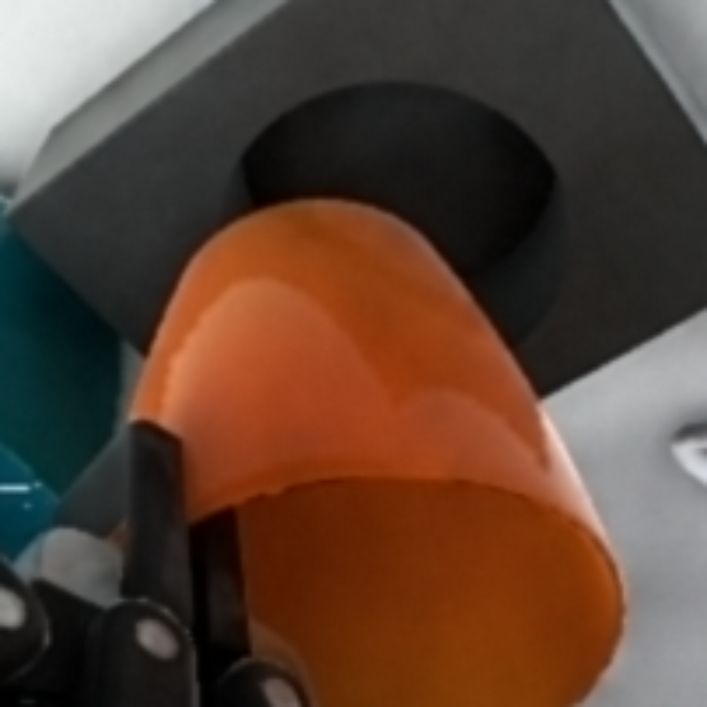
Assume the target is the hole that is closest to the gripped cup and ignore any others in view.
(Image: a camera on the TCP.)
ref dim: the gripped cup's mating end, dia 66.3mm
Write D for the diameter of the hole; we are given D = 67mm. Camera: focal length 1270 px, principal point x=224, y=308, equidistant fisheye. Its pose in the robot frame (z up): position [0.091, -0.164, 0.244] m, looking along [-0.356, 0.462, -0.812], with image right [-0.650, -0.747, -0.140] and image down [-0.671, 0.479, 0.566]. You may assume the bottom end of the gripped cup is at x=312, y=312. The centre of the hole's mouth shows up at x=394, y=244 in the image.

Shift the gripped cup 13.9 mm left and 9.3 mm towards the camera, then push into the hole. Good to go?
No. That move goes the wrong way. Swing the gripped cup's tail end 10 deg left and 3 deg towards the camera, pivoting on its leading end. Move the gripped cup 13.9 mm right and 9.3 mm towards the camera. Then push it straight in.
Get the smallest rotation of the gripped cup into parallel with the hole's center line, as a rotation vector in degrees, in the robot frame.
[-5, 9, 0]
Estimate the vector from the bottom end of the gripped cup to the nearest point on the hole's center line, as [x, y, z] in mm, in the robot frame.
[-2.6, -16.6, 0.0]
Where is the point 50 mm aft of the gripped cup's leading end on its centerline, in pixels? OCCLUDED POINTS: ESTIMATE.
x=339, y=514
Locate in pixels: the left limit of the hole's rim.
x=217, y=226
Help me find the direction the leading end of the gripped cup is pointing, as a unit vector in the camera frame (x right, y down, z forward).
[-0.03, -0.62, 0.78]
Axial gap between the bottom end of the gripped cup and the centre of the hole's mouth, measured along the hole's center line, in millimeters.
11.7 mm
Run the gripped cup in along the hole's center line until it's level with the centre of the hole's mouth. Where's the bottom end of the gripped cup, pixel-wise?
x=317, y=278
